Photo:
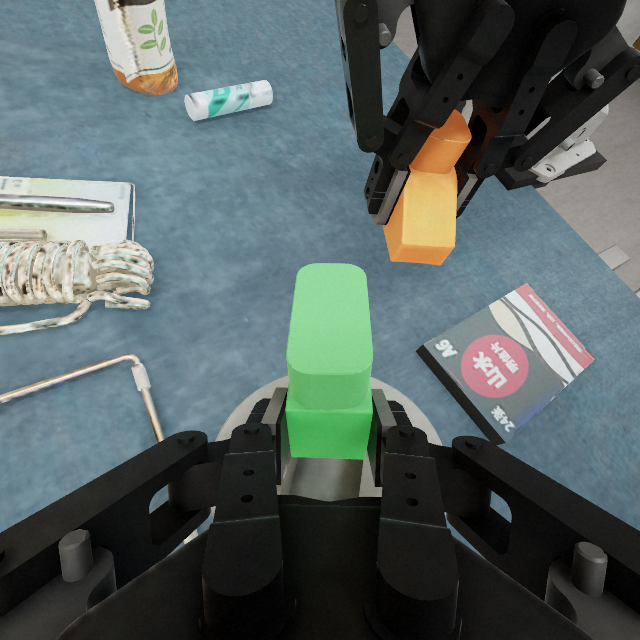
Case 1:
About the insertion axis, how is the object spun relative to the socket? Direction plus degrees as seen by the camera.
CCW 9.2°
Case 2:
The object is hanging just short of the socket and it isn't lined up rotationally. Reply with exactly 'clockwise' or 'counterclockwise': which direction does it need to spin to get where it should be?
clockwise
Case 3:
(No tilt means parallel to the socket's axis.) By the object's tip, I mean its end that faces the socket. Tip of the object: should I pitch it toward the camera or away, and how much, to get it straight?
Toward, 4.9°
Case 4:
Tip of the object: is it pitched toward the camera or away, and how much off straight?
Away, 4.9°
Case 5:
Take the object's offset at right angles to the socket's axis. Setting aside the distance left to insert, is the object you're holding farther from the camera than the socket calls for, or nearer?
Farther
